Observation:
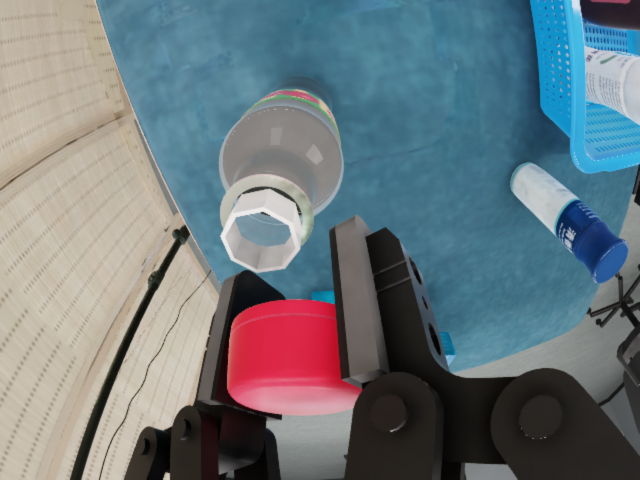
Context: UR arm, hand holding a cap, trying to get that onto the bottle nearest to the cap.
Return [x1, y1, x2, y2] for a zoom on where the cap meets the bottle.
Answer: [110, 140, 420, 450]
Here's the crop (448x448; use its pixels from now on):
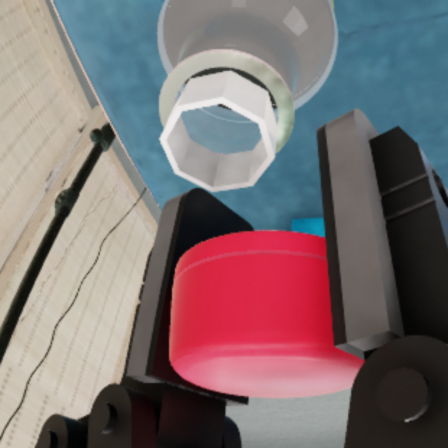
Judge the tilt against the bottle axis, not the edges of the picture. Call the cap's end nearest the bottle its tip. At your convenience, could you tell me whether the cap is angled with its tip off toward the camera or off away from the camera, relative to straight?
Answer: Toward
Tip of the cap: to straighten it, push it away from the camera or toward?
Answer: Away
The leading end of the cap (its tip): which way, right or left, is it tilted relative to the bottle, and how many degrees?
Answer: Left, 3°
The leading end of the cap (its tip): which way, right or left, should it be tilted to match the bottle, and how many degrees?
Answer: Right, 3°
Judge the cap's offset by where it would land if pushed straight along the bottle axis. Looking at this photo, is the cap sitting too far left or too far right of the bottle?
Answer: It's sitting too far right.
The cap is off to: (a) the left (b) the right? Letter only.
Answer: b
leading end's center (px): (274, 281)
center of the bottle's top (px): (216, 148)
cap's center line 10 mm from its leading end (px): (273, 342)
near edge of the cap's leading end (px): (292, 230)
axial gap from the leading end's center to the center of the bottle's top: 34.1 mm
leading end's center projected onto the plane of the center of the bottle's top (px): (281, 152)
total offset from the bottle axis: 13.9 mm
